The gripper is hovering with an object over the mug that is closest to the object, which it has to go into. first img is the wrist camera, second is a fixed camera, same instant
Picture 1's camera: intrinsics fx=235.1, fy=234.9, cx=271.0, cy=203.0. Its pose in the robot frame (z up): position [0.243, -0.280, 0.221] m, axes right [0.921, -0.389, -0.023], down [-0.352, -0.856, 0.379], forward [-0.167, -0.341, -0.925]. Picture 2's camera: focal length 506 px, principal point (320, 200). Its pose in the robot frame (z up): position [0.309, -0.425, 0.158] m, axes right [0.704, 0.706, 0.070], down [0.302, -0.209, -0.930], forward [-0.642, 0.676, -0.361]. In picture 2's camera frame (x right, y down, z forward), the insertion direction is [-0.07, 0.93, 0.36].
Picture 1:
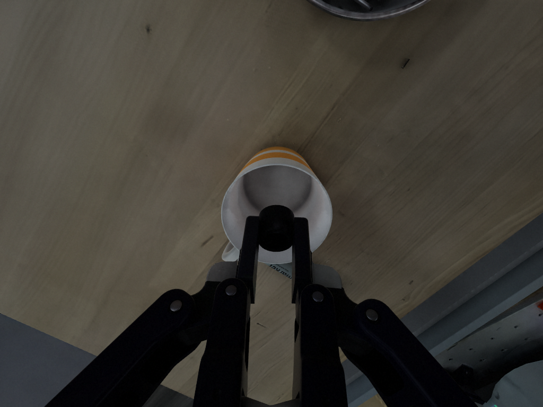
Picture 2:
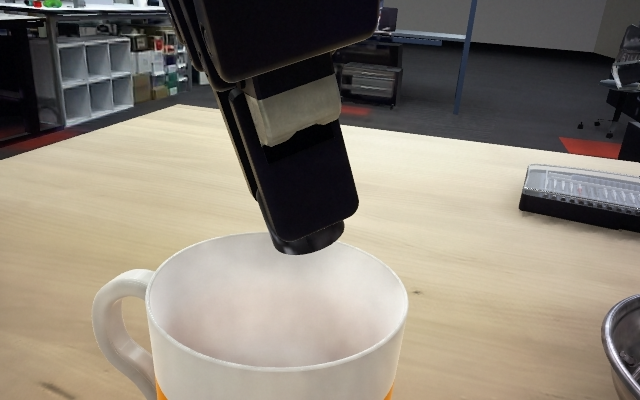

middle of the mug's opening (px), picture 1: (276, 218)
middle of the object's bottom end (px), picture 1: (276, 217)
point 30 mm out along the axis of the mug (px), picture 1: (276, 242)
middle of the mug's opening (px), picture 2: (280, 285)
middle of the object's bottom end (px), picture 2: (308, 233)
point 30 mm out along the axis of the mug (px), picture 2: (284, 184)
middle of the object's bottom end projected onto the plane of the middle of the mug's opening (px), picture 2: (305, 281)
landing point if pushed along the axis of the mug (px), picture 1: (276, 207)

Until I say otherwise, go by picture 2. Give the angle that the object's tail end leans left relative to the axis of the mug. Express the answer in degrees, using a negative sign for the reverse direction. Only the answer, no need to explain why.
19

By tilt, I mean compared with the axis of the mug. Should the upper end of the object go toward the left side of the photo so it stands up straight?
No

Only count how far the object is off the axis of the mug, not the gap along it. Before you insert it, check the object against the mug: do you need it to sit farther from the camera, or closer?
Closer

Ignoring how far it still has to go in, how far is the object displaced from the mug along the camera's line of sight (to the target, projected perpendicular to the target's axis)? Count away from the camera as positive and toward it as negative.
+3 mm

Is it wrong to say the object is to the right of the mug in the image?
No

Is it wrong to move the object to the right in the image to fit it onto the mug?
Yes

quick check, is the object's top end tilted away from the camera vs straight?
no

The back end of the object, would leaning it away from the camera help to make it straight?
Yes
